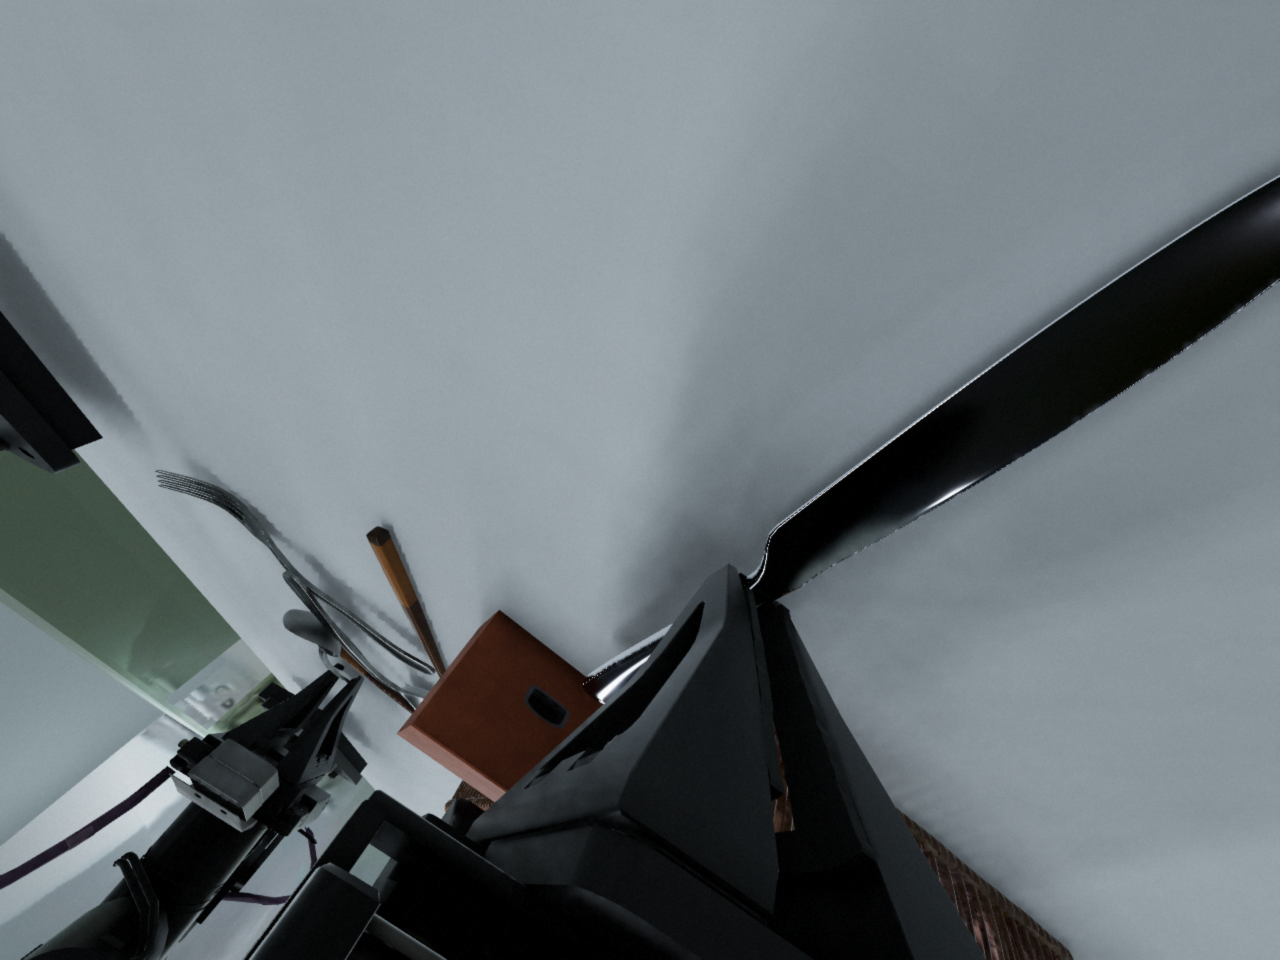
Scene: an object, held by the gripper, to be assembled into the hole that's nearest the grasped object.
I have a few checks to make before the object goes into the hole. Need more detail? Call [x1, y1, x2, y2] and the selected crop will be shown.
[490, 600, 700, 810]
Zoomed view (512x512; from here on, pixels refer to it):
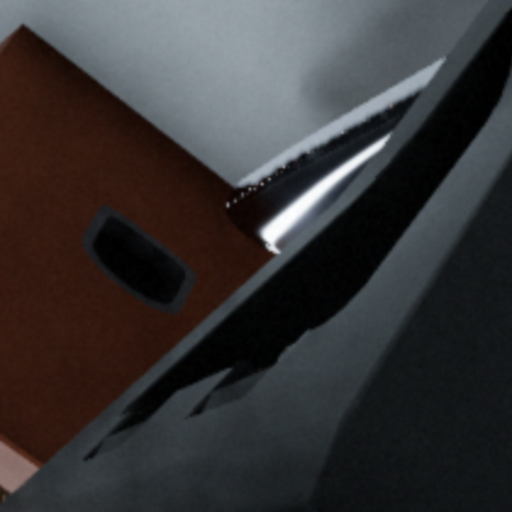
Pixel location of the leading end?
[252, 232]
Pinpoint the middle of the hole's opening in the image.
[138, 262]
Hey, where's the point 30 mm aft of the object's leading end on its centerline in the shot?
[337, 176]
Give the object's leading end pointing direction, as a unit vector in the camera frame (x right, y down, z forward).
[-0.51, 0.60, 0.62]
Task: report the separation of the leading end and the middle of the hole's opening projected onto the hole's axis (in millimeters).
36.4 mm
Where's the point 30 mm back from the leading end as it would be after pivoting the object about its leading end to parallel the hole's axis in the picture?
[347, 199]
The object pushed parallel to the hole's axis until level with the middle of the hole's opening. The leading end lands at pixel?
[162, 263]
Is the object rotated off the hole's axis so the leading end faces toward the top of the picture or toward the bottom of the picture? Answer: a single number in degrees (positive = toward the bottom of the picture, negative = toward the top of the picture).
6.7
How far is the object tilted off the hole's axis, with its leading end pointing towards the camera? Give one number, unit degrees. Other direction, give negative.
-0.9
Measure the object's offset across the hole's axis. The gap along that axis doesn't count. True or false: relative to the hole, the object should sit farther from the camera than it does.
False
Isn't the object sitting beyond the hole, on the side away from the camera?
Yes
